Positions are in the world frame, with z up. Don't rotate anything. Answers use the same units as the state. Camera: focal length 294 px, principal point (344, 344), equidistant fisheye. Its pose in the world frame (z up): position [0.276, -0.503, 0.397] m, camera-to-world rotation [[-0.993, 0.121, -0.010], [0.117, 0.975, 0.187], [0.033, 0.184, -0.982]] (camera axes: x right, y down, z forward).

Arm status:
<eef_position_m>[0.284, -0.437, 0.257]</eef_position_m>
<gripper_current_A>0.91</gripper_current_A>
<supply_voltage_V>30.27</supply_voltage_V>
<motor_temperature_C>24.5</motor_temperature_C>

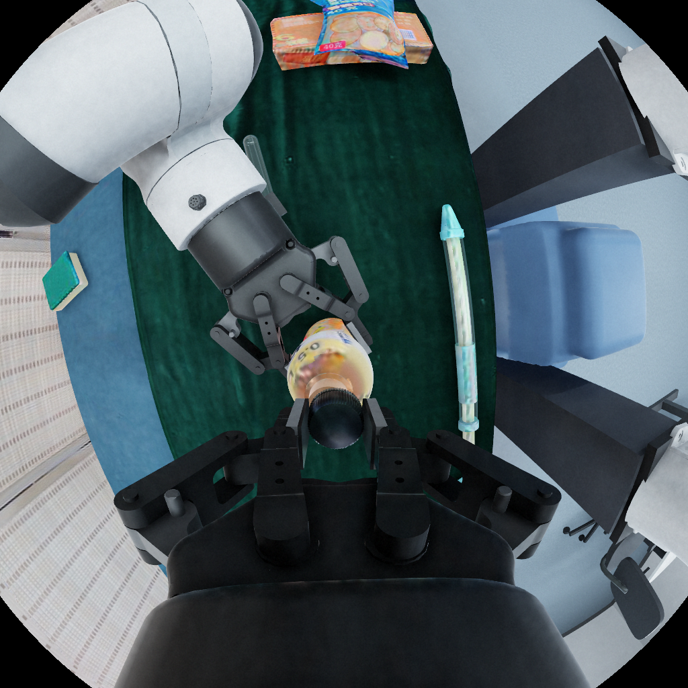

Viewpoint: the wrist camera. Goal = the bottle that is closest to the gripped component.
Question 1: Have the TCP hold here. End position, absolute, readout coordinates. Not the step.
[0.284, -0.437, 0.257]
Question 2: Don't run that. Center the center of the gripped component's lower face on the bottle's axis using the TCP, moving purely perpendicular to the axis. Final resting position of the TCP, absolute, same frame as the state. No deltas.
[0.288, -0.439, 0.257]
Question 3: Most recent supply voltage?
30.27 V
